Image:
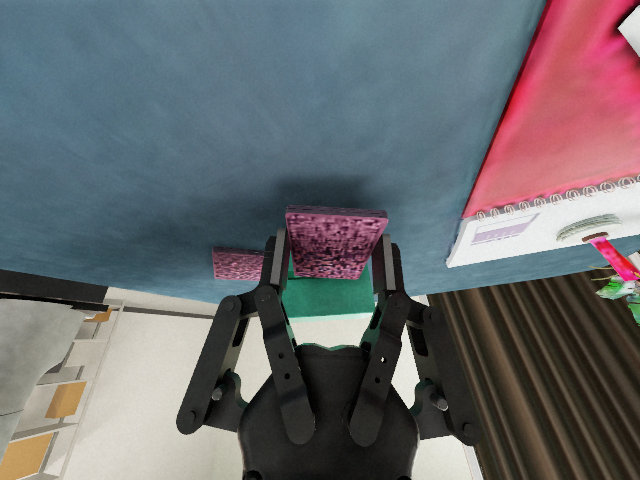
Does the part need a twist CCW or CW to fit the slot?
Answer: It needs a 7° twist CCW.

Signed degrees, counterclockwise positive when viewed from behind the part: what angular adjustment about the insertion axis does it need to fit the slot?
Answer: +7

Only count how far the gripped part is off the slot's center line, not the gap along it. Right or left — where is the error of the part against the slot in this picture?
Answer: Right

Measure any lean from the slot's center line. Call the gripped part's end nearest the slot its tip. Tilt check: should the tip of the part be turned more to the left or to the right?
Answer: left

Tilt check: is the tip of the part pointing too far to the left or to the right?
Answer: right

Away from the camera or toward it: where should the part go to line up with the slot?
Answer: Away from it

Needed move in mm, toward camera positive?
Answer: -3 mm

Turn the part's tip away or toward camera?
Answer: away

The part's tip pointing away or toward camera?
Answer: toward

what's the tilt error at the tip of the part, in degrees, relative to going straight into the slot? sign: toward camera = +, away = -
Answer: +4°
